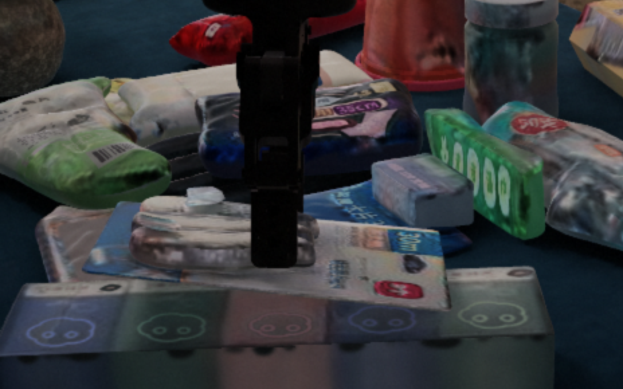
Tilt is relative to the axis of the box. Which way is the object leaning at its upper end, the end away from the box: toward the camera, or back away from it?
Back away from it
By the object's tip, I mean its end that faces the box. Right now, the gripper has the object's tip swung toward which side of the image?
Left
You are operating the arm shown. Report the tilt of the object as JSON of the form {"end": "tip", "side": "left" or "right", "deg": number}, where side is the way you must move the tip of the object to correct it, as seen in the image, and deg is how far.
{"end": "tip", "side": "right", "deg": 9}
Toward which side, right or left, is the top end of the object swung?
right
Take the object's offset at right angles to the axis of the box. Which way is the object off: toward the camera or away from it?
Away from the camera, 5.3 mm.
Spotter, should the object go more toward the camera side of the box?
Yes
